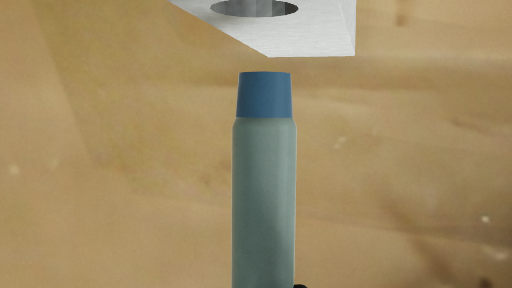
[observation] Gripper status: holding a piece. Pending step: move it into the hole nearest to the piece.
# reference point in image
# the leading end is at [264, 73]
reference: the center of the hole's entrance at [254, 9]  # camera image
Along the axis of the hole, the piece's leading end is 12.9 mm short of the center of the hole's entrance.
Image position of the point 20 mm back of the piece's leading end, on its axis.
[263, 170]
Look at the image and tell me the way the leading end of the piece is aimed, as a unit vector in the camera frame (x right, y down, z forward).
[0.01, -1.00, -0.07]
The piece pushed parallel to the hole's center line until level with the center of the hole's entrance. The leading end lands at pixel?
[265, 9]
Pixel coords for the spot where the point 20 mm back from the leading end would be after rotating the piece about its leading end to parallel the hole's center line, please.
[263, 170]
